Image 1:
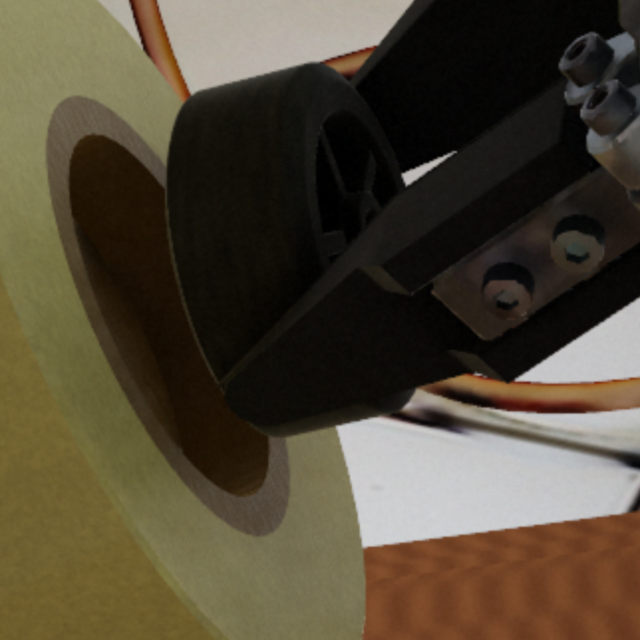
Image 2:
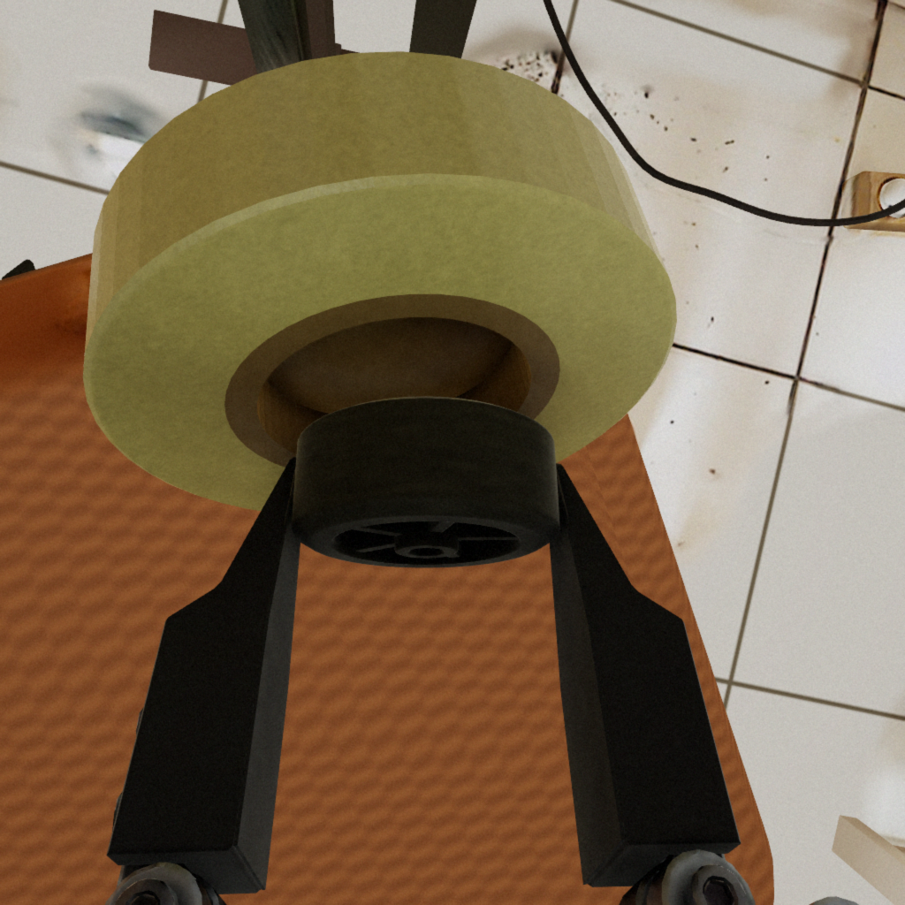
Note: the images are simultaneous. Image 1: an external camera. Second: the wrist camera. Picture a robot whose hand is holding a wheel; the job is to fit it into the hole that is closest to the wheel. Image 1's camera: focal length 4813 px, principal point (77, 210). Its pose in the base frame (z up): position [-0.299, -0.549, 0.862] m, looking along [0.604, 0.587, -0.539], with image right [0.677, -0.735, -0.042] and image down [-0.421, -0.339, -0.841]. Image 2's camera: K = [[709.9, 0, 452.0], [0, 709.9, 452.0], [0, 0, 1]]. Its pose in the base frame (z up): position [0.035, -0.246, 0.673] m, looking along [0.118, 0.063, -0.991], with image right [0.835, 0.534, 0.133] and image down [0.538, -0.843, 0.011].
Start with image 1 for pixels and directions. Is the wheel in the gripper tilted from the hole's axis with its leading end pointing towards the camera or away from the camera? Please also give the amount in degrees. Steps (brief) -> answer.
If it were straight, the wheel would be seen about 73° from end-on
It's seen about 69° from end-on
Its rear end leans 73 - 69 = 4° towards the camera, so its leading end points away from the camera
So: Away, 4°

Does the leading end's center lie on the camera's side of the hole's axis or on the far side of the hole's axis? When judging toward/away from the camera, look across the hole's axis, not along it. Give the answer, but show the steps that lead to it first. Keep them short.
Image 1: leading end at (223, 268), hole at (171, 314)
Image 2: leading end at (426, 436), hole at (397, 404)
Let g be the gap along the axis, d the offset away from image 1's camera, and s the offset downward in image 1
s ≈ -2.2 mm
In image 1 it looks 7.7 mm out along the axis: 0.95 g + 0.31 d = 7.7
In image 2 it looks 3.8 mm across the axis (right is positive): 0.83 d - 0.55 s = 3.8
Solving: g = 7.1 mm, d = 3.1 mm
So: Far side
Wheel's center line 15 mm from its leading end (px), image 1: (343, 239)
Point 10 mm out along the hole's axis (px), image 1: (246, 279)
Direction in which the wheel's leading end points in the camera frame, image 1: [-0.90, 0.22, 0.38]
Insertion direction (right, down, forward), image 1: [-0.86, 0.41, 0.32]
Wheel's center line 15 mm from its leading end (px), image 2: (426, 526)
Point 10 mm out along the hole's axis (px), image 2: (406, 456)
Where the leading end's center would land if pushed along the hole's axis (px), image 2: (420, 400)
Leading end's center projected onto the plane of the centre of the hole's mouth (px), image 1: (170, 293)

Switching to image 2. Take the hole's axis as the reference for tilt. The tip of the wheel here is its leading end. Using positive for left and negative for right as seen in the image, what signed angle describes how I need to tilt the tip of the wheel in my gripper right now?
9°

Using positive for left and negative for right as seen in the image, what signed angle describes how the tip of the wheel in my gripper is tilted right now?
-9°
